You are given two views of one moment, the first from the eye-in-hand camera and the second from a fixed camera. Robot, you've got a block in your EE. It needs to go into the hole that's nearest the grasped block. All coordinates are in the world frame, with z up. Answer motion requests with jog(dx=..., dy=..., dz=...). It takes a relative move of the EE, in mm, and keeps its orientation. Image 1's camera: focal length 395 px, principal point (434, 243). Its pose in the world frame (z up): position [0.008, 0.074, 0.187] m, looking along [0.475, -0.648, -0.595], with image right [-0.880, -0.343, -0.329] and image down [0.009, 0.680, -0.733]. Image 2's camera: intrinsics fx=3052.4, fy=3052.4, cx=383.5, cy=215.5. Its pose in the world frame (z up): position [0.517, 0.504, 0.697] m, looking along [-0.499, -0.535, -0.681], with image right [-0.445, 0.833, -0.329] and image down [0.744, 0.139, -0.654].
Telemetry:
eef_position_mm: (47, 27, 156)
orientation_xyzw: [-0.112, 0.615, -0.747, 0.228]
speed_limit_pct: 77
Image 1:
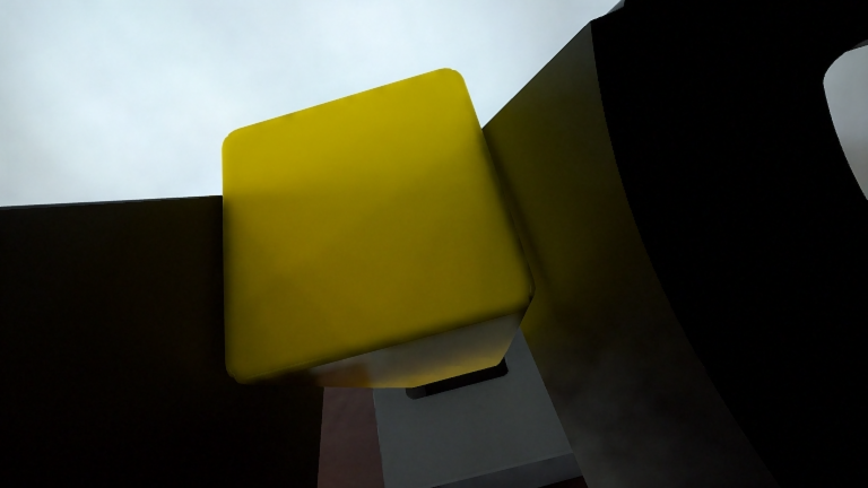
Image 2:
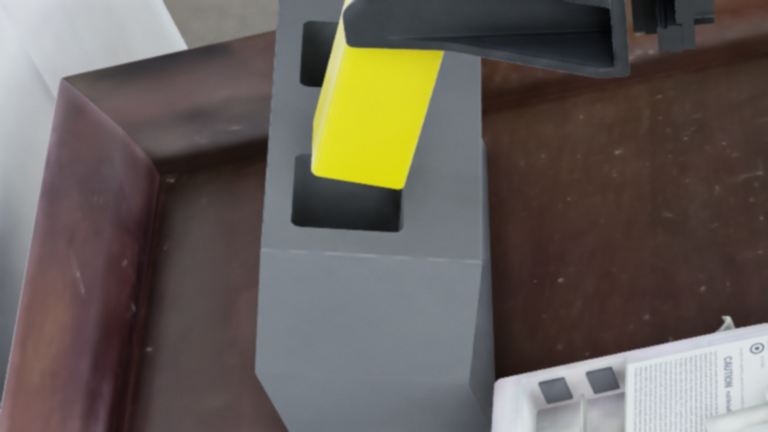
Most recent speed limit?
77%

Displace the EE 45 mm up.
jog(dx=0, dy=0, dz=45)
